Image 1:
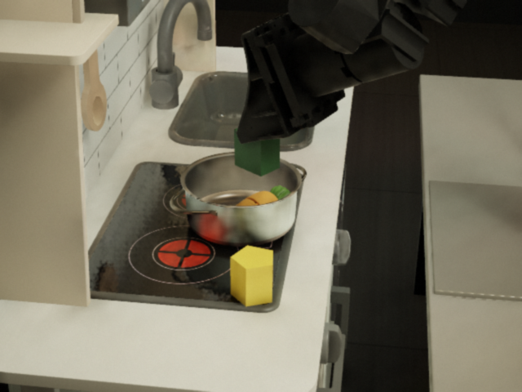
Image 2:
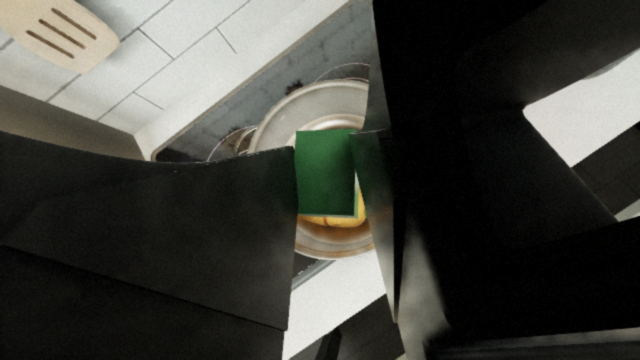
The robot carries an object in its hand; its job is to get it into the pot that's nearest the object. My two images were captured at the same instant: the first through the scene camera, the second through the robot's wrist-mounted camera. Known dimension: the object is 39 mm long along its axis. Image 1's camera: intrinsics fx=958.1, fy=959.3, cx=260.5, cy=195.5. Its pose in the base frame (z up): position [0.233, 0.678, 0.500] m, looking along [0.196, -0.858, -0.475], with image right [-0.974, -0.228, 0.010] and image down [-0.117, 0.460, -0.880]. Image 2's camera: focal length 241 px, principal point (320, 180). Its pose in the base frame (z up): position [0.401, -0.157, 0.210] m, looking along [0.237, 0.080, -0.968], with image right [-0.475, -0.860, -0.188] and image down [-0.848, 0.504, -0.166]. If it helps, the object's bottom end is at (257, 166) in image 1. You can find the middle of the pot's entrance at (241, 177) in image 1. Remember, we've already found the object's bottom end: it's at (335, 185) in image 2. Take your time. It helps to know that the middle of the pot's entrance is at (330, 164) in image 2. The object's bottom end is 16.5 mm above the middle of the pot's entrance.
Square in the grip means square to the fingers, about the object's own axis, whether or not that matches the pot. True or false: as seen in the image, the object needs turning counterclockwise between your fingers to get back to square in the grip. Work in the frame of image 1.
True
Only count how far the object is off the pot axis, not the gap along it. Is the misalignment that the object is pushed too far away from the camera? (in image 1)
No
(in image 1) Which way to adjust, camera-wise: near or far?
Far.
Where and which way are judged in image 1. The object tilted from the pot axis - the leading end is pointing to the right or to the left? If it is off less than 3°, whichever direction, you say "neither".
neither
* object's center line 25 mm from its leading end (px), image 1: (256, 143)
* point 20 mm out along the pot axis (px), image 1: (241, 159)
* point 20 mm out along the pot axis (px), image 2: (325, 156)
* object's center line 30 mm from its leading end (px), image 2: (326, 175)
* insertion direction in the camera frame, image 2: [0.19, 0.17, 0.97]
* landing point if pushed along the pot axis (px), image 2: (338, 189)
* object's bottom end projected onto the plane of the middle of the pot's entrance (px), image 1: (257, 181)
